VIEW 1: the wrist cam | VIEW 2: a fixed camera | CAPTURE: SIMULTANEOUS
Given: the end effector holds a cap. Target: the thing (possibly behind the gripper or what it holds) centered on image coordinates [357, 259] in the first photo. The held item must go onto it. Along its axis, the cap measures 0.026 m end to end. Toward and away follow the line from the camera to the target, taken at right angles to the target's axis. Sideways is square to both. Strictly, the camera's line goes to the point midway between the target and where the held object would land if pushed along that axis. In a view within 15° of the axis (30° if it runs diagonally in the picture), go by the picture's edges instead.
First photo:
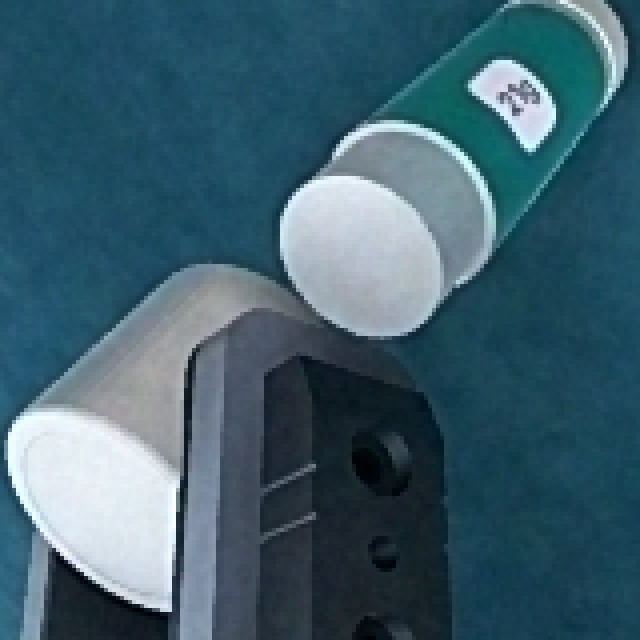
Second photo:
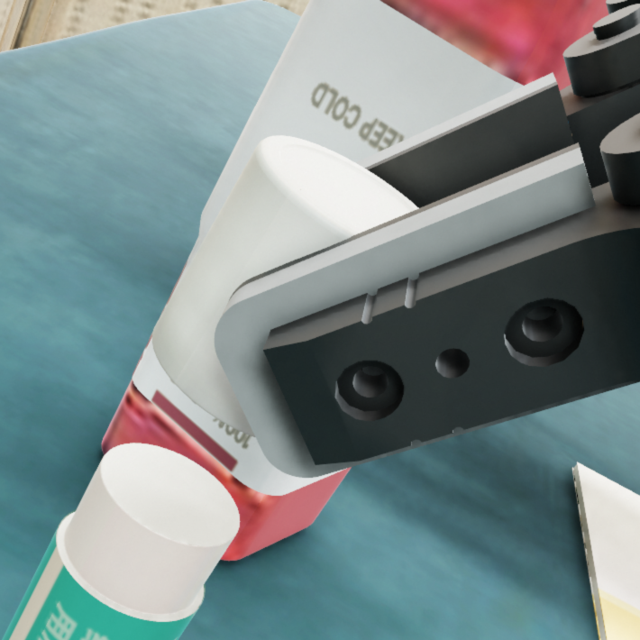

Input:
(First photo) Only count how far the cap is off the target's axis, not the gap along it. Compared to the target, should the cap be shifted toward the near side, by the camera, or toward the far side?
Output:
Toward the near side, 2.9 mm.
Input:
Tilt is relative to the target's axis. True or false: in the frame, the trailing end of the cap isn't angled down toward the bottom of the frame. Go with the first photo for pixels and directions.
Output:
False
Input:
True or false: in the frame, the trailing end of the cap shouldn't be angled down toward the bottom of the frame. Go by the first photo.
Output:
True
